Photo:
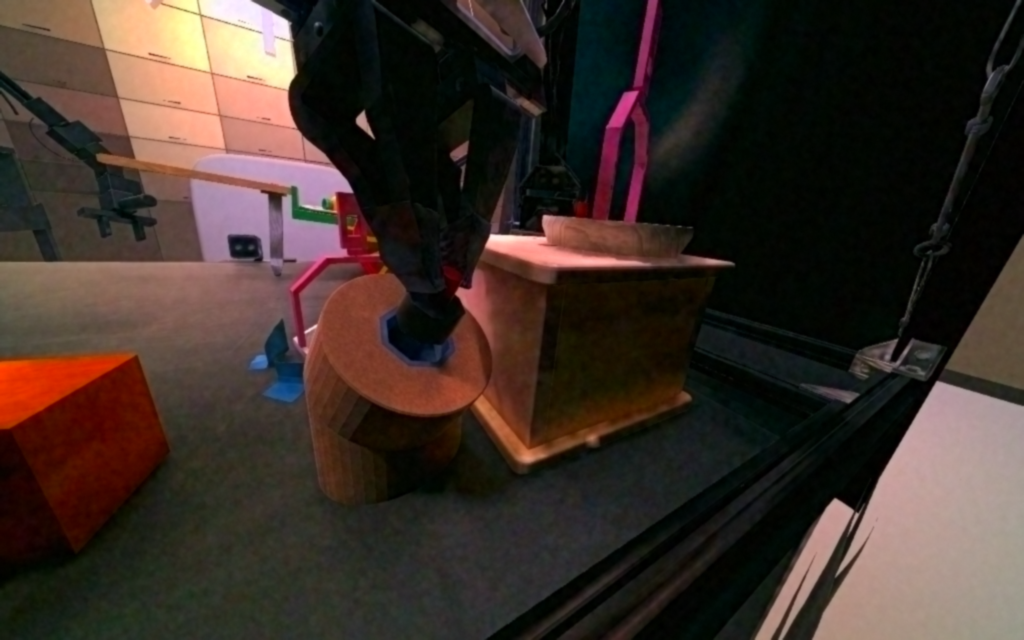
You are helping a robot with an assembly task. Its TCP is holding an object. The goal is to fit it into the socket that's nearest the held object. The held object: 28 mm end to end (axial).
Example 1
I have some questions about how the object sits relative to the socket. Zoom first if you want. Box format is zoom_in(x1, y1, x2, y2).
zoom_in(340, 240, 510, 410)
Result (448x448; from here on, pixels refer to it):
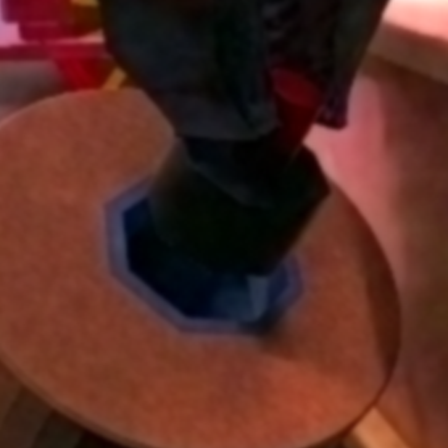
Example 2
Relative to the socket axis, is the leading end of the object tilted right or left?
Right
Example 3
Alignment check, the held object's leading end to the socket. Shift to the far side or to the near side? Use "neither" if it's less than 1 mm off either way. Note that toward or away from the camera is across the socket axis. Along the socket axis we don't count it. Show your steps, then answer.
Leading end at (222, 222), socket at (209, 250)
Gap along the axis ≈ 7.3 mm
Pushed straight in, it lands at (205, 249)
Its miss has a component of 1.0 px to the near side
Scale that way ≈ 4.29 px/mm
Offset = 1.0 / 4.29 = 0.2 mm
=> neither
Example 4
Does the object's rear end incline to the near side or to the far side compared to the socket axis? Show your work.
If it were straight, the object would be seen about 46° from end-on
It's seen about 53° from end-on
Its rear end leans 53 - 46 = 7° to the far side, so its leading end points to the near side
=> Far side
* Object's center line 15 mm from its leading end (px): (259, 154)
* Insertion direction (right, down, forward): [-0.56, 0.62, 0.55]
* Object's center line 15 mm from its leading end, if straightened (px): (261, 162)
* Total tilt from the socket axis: 7°
